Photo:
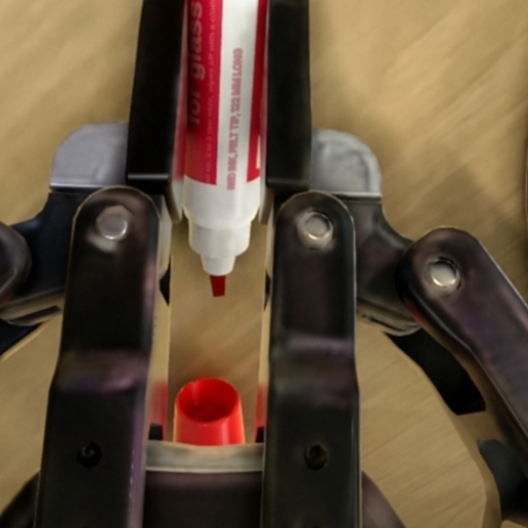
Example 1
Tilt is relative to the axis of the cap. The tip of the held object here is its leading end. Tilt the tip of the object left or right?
Right

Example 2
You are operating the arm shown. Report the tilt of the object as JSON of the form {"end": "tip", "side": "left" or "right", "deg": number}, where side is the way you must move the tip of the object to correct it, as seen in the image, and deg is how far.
{"end": "tip", "side": "right", "deg": 3}

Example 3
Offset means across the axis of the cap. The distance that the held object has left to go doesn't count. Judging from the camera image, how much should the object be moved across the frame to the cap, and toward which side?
3.3 mm toward the left

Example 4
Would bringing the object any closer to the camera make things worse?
No

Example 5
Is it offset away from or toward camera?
Away
